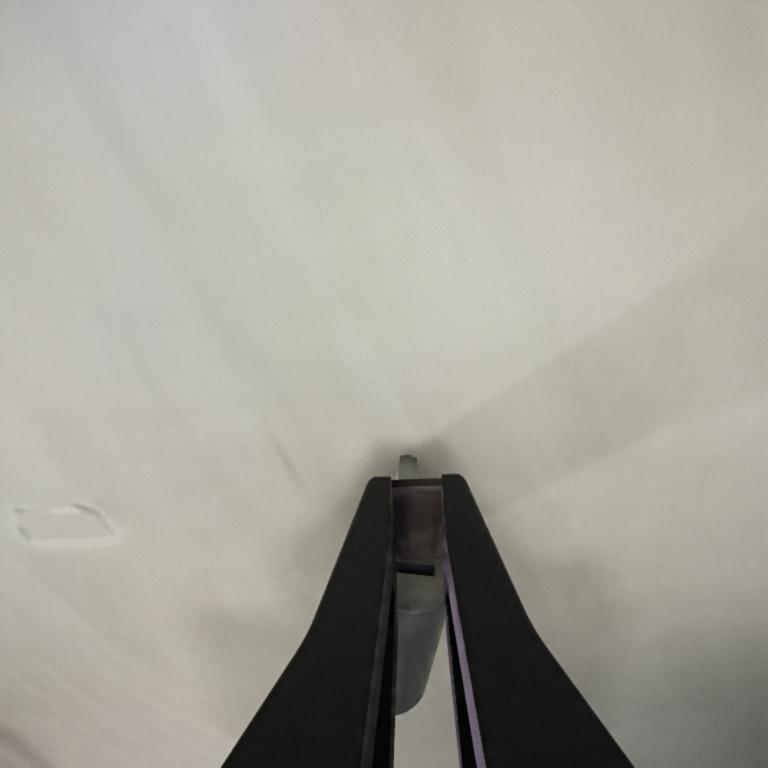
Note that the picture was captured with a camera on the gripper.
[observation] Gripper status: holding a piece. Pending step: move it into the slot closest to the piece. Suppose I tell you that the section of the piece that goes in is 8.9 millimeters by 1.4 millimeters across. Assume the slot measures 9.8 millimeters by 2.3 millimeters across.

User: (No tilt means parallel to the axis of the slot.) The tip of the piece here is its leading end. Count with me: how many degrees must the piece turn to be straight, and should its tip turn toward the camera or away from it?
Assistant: 9 degrees, toward the camera.

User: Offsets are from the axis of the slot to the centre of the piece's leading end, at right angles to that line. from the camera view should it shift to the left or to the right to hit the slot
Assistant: to the left

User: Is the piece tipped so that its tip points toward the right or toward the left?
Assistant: Its tip points toward the right.

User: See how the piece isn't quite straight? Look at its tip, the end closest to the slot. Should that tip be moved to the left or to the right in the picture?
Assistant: Left
